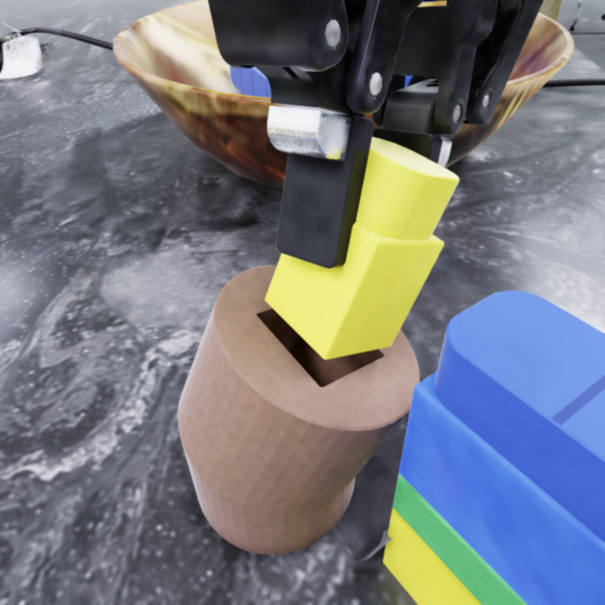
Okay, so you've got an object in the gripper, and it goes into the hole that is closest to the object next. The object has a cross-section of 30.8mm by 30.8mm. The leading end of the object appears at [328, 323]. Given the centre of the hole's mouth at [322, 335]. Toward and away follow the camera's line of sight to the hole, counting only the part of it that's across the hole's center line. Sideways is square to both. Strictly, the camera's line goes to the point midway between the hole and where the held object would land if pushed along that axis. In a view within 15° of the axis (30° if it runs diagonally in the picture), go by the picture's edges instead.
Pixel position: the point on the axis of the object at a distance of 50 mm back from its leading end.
[394, 174]
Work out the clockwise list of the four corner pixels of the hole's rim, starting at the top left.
[255, 313], [322, 292], [385, 355], [321, 388]
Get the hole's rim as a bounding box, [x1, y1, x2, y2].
[255, 292, 385, 388]
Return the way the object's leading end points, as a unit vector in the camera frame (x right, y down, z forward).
[-0.34, 0.83, 0.44]
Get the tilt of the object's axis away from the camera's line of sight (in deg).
63°
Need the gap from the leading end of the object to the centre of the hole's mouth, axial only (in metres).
0.0051 m
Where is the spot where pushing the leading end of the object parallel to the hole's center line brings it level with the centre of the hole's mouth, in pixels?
[322, 334]
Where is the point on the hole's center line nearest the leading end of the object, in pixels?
[328, 324]
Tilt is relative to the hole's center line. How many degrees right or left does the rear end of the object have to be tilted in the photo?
5° right.
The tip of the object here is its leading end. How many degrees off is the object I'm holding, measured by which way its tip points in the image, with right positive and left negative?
5°
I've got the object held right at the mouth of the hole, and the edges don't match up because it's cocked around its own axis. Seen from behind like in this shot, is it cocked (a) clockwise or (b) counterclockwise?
a
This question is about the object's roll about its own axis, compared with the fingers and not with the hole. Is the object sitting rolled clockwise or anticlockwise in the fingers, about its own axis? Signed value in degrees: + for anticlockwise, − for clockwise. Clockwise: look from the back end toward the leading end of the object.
-6
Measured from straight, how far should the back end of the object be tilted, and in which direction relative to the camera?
9°, toward the camera
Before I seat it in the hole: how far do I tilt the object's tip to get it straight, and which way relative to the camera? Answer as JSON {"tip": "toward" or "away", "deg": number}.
{"tip": "away", "deg": 9}
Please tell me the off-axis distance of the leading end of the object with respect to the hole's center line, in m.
0.0004 m
